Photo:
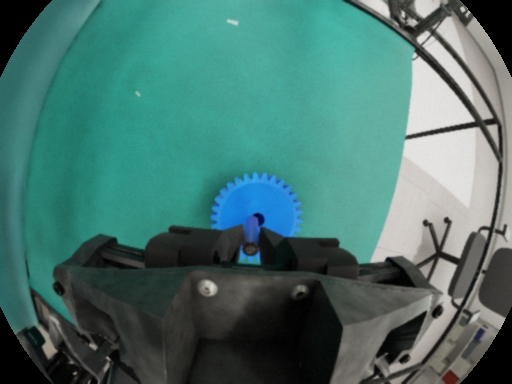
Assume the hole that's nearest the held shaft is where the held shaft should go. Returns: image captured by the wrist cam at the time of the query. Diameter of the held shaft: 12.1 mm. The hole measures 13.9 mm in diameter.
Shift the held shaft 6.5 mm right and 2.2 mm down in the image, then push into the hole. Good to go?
Not yet. Swing the held shaft's back end 4° right and 9° up in the image, pivoting on its leading end. Then make that move, and slide it straight in.
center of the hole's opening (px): (257, 219)
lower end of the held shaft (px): (251, 221)
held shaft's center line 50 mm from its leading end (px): (250, 247)
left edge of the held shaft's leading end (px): (245, 221)
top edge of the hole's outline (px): (257, 213)
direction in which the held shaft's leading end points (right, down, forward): [0.00, -0.23, 0.97]
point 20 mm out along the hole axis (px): (259, 224)
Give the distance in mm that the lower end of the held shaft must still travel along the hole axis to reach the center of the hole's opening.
Can't tell exactly when looking along the axis: about 0 to 18 mm. A look from the side would help.
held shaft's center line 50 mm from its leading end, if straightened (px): (255, 237)
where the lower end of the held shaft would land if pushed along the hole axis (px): (251, 217)
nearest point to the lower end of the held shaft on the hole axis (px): (258, 223)
